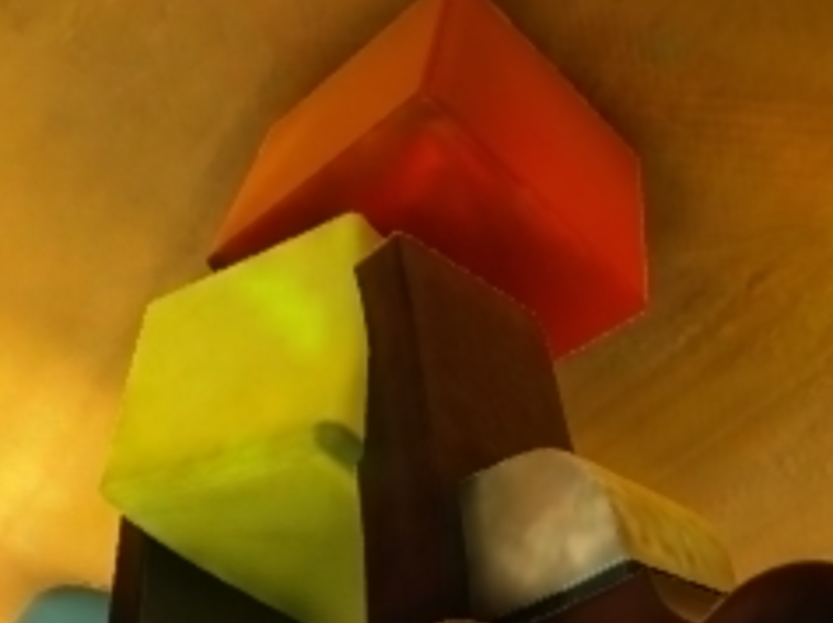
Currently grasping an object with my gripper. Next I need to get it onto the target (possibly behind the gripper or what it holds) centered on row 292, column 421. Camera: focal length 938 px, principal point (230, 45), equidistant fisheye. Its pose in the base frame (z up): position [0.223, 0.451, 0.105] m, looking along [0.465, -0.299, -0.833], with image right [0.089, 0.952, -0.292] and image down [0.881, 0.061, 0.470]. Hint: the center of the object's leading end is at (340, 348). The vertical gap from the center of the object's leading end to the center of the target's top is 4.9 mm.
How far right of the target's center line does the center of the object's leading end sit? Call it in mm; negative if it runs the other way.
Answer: -7.2
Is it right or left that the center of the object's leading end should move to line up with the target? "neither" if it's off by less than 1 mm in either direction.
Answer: right
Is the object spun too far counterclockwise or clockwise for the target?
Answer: Clockwise
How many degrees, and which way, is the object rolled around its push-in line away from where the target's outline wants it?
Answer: 9° clockwise.
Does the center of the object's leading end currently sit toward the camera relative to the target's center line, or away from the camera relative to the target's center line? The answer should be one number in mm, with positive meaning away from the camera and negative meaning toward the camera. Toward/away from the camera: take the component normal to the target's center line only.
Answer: +6.6
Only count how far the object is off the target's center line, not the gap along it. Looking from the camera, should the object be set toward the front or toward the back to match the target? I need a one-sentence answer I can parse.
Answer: It should be set toward the front.
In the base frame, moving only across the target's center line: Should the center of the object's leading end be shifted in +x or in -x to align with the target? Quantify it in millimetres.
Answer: -x, 5.3 mm
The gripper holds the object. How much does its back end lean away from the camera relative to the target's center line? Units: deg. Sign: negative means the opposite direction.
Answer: +1
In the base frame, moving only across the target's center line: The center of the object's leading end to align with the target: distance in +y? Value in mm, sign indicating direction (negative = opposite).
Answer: +8.2
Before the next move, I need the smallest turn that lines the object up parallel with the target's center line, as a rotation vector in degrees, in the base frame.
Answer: [4, -1, 0]
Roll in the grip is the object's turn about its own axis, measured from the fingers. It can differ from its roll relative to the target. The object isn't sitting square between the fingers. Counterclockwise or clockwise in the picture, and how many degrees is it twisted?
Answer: Clockwise, 8°
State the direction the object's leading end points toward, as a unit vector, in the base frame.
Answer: [-0.02, -0.06, -1.00]
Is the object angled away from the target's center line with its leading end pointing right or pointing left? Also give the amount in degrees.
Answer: left, 4°
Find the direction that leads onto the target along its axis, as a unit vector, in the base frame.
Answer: [0.00, 0.00, -1.00]
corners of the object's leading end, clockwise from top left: (147, 300), (350, 194), (532, 388), (332, 461)
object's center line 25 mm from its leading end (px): (299, 539)
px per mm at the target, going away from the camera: 6.6
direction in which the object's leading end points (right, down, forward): [0.23, -0.49, 0.84]
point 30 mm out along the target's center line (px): (370, 518)
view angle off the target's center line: 44°
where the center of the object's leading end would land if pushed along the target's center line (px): (349, 318)
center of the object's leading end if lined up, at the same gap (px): (415, 323)
